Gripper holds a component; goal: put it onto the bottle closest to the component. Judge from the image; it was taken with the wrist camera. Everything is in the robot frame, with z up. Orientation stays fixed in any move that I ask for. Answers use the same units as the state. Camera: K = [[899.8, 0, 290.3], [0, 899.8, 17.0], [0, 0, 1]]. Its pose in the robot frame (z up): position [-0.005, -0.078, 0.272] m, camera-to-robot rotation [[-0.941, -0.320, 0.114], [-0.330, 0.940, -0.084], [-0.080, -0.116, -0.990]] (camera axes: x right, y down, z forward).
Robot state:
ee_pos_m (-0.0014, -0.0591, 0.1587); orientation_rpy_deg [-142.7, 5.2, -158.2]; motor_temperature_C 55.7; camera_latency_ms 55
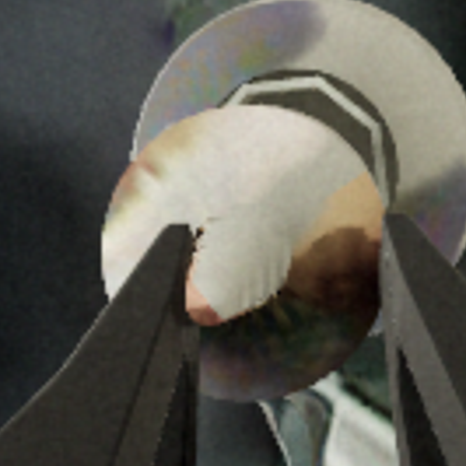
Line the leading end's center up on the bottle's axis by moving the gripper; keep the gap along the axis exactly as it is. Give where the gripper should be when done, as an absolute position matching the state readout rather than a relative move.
(-0.0025, -0.0679, 0.1587)
